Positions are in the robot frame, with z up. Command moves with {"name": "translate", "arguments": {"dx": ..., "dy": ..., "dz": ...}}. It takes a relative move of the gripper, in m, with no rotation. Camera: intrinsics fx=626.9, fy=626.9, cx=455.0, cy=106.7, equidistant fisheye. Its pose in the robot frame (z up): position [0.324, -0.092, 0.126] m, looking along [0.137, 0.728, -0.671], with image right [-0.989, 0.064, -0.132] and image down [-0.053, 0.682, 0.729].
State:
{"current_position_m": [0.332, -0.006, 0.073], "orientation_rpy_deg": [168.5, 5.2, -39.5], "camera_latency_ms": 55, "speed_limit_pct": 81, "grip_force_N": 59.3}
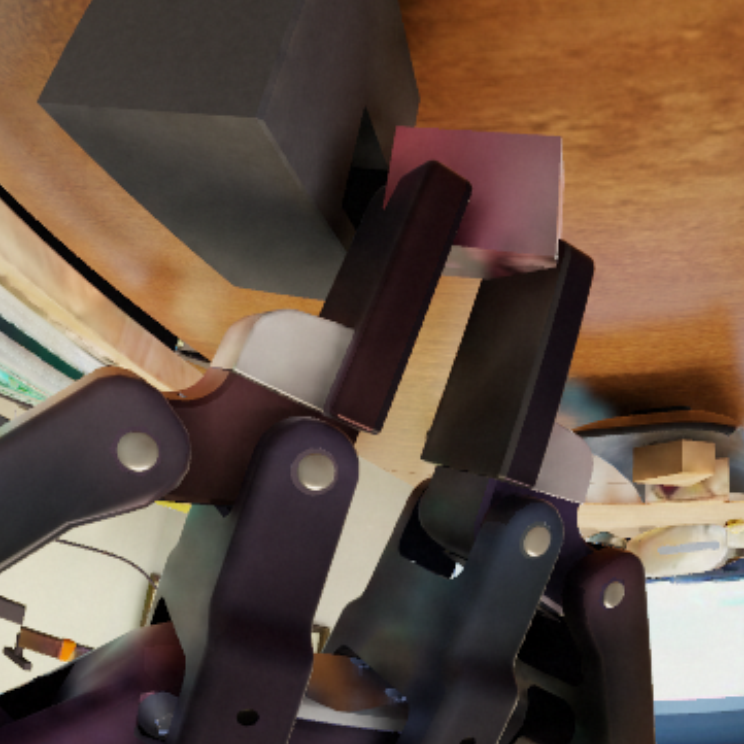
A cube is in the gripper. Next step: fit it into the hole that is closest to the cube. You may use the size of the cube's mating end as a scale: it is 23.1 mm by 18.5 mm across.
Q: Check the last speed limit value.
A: 81%

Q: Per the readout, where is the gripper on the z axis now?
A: 0.073 m
